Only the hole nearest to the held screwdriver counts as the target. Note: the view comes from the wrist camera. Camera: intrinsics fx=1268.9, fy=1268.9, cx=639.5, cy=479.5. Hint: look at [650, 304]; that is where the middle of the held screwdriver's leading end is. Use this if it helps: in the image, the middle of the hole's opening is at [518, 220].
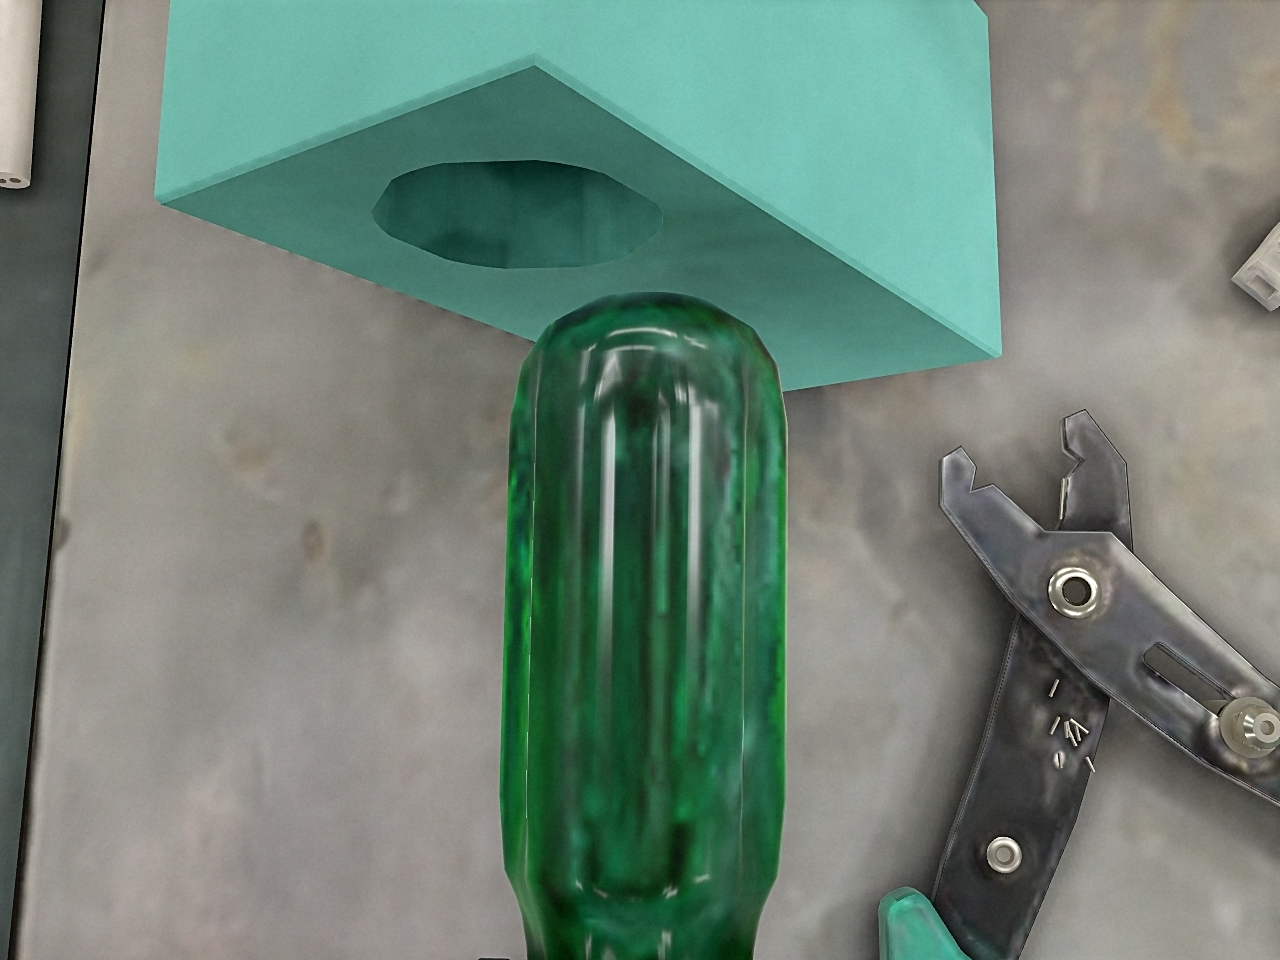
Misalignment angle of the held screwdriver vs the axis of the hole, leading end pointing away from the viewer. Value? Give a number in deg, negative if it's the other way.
-0.7
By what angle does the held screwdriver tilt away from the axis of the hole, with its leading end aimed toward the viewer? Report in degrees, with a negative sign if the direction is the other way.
0.7
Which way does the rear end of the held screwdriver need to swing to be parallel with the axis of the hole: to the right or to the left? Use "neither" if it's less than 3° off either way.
neither
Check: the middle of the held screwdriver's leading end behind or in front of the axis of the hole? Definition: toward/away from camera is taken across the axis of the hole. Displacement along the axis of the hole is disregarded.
behind
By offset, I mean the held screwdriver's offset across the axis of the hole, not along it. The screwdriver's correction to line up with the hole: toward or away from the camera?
Toward
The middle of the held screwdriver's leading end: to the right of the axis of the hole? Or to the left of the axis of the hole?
right
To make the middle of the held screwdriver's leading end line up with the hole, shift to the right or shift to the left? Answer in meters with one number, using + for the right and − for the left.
-0.0117
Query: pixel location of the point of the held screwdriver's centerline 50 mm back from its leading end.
[642, 894]
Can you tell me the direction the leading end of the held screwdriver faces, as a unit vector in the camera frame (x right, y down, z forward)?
[0.01, -0.99, 0.17]
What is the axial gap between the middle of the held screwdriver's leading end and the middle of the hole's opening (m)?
0.0070 m
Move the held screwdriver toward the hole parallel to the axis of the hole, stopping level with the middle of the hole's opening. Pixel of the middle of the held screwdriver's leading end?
[651, 229]
